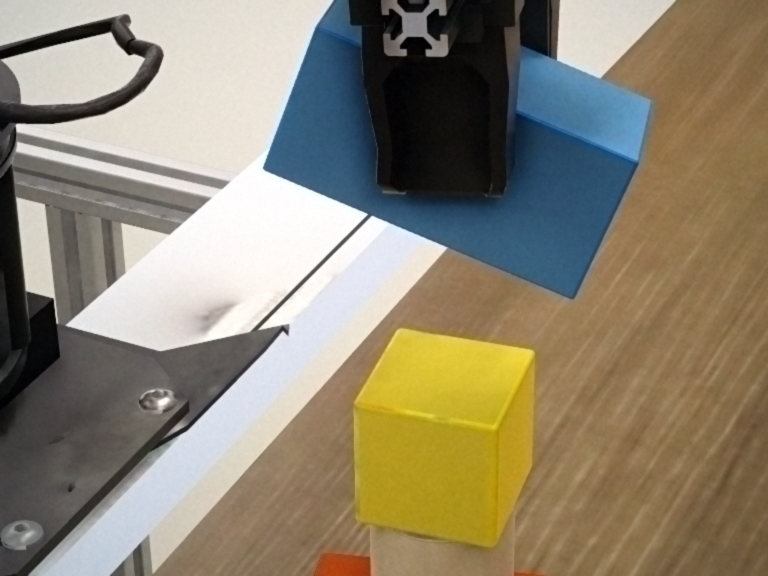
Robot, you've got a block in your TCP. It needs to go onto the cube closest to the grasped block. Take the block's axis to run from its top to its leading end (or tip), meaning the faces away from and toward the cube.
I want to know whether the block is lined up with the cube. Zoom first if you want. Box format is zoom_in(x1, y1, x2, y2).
zoom_in(180, 100, 620, 540)
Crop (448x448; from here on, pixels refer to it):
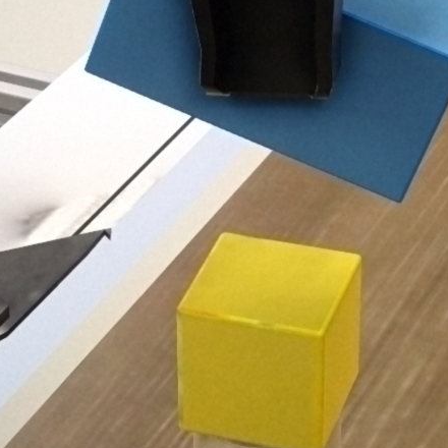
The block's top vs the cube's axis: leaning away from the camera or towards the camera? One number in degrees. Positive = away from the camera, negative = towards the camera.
1
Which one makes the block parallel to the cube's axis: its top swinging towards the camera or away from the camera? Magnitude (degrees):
towards, 1°
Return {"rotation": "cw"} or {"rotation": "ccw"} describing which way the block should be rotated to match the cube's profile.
{"rotation": "cw"}
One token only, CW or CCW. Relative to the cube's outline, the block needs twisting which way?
CW
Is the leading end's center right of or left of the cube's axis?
left
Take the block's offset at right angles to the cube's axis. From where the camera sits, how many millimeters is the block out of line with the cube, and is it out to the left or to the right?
3 mm, to the left
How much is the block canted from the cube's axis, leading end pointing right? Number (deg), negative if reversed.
-20
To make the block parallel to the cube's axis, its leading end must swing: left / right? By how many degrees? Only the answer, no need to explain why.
right, 20°
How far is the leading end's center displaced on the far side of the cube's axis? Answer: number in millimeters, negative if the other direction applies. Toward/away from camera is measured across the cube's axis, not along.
-1
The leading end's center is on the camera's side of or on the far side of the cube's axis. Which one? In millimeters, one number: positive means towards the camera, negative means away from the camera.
1
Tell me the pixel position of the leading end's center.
[256, 104]
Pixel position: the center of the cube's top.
[271, 280]
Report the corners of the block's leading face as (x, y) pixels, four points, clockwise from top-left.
[122, 9], [419, 135], [400, 206], [82, 71]
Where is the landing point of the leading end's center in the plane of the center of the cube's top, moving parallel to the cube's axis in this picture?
[256, 282]
